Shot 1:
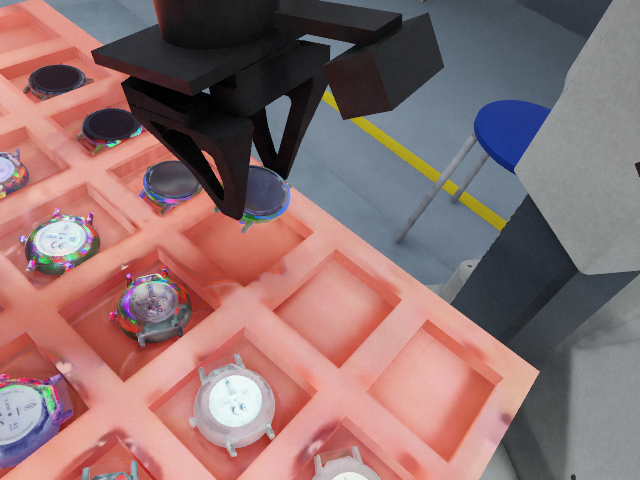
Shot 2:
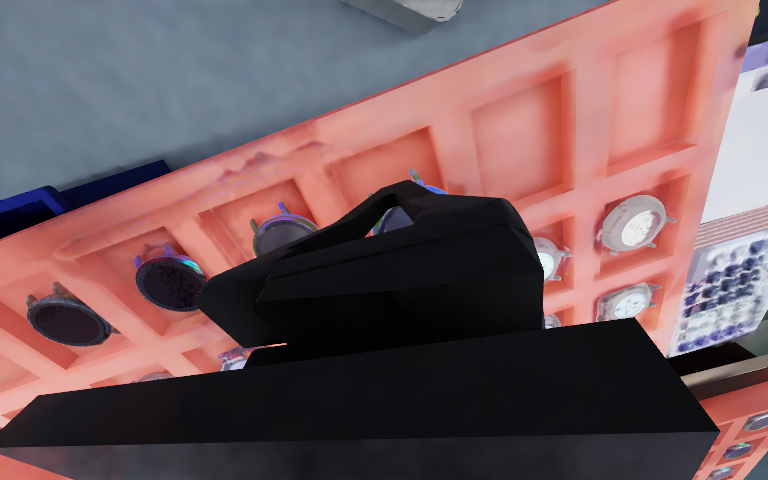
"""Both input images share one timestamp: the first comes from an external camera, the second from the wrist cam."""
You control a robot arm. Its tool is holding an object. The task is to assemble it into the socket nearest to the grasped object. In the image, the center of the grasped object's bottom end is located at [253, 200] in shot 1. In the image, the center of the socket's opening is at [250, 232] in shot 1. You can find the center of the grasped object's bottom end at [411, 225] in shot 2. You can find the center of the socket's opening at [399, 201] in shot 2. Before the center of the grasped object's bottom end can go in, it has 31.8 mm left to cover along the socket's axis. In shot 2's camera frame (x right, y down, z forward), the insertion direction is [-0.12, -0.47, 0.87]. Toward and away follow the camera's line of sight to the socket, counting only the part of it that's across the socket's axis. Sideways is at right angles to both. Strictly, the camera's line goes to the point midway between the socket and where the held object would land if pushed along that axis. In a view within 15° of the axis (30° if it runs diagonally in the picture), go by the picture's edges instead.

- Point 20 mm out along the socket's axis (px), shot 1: [252, 212]
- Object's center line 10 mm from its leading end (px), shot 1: [256, 190]
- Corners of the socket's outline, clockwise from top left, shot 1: [180, 233], [254, 186], [314, 232], [244, 288]
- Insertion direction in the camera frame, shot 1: [-0.18, 0.63, 0.75]
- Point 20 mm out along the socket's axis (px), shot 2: [405, 215]
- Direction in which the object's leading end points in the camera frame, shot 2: [-0.24, -0.43, 0.87]
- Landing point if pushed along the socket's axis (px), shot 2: [400, 201]
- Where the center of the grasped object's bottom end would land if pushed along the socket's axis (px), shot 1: [250, 233]

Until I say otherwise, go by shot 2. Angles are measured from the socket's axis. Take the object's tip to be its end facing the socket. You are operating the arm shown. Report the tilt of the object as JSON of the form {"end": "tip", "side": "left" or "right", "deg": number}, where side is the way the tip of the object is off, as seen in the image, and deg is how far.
{"end": "tip", "side": "left", "deg": 7}

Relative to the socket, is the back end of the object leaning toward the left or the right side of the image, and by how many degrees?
Toward the right side, 7 degrees
